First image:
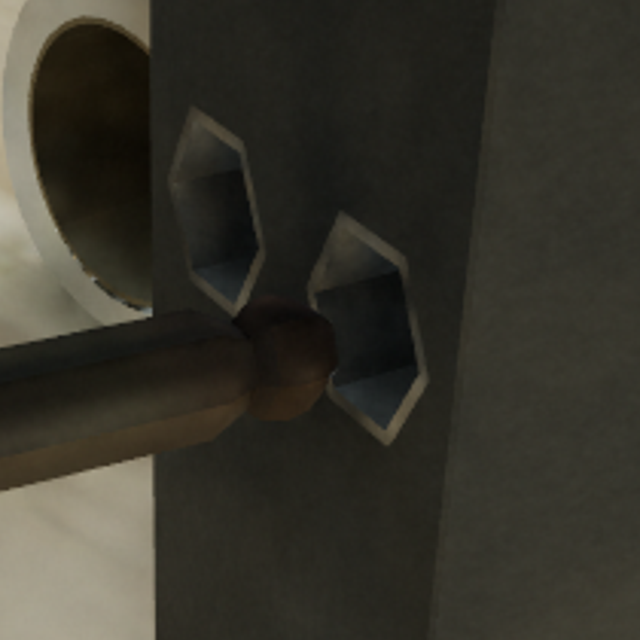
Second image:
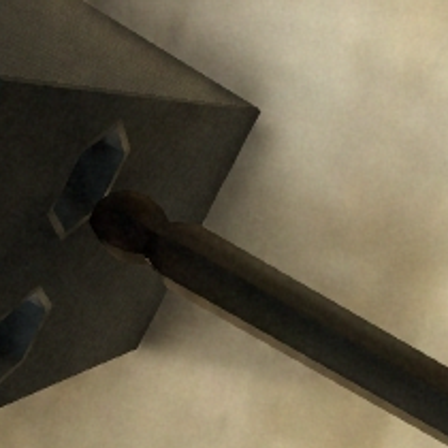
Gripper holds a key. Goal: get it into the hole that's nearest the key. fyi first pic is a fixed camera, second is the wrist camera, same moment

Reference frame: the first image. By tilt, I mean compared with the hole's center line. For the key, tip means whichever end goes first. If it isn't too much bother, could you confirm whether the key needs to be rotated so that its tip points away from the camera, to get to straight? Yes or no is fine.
No
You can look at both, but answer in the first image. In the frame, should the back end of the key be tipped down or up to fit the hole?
down
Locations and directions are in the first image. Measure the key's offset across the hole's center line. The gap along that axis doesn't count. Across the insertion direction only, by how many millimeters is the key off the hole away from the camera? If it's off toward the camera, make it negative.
+4.0 mm
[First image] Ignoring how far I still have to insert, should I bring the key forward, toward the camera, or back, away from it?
I should bring it forward.
